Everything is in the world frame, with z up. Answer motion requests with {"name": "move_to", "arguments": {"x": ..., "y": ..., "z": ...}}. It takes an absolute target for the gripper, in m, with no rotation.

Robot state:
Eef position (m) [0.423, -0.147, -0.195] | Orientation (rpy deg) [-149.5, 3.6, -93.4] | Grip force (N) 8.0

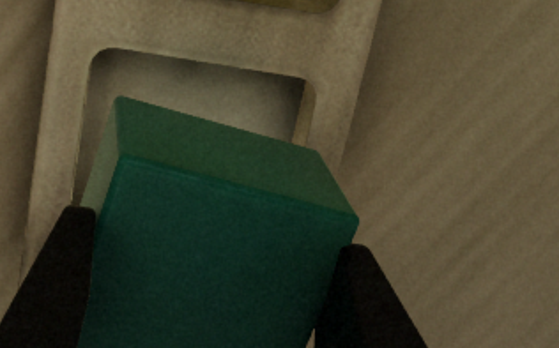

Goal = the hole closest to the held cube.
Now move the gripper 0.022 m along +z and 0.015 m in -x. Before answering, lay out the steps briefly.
Now at [0.423, -0.147, -0.195]
Move by [-0.015, 0.000, 0.022]
x: 0.423 - 0.015 = 0.408
y: -0.147 + 0.000 = -0.147
z: -0.195 + 0.022 = -0.173
=> {"name": "move_to", "arguments": {"x": 0.408, "y": -0.147, "z": -0.173}}
